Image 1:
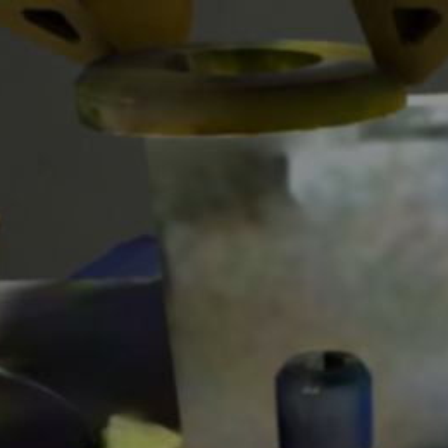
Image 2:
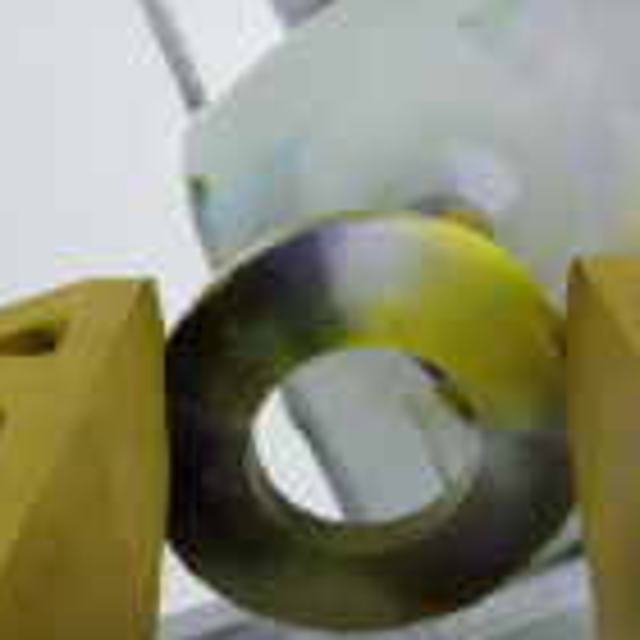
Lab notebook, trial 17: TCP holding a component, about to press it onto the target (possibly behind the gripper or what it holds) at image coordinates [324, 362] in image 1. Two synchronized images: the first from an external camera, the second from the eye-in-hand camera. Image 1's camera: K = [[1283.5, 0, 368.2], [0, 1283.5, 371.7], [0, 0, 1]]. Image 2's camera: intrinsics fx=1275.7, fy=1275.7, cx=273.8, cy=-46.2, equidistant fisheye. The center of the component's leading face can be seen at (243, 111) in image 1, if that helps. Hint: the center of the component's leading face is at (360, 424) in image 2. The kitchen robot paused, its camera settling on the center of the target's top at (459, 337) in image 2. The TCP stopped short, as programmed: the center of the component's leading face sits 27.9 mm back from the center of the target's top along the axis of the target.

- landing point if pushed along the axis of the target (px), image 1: (256, 349)

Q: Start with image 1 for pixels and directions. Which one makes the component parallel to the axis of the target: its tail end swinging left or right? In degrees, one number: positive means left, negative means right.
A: -1
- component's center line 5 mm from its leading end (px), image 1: (240, 65)
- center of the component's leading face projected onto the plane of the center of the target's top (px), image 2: (362, 317)
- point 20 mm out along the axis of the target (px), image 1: (317, 188)
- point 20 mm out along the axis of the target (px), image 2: (475, 411)

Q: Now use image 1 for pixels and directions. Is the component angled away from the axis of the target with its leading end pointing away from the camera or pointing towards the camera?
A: away

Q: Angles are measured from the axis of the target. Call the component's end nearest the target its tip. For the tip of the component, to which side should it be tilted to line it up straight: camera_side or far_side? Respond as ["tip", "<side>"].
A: ["tip", "camera_side"]
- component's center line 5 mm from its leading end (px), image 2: (360, 450)

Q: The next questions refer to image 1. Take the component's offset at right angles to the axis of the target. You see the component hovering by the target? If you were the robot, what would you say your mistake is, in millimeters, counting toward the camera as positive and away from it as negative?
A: -6.6 mm

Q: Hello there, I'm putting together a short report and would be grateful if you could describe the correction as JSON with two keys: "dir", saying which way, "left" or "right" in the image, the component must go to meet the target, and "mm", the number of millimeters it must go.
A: {"dir": "right", "mm": 7.8}

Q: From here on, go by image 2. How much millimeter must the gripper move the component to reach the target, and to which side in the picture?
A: 9.6 mm to the right

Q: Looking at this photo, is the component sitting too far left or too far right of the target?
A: It's sitting too far left.
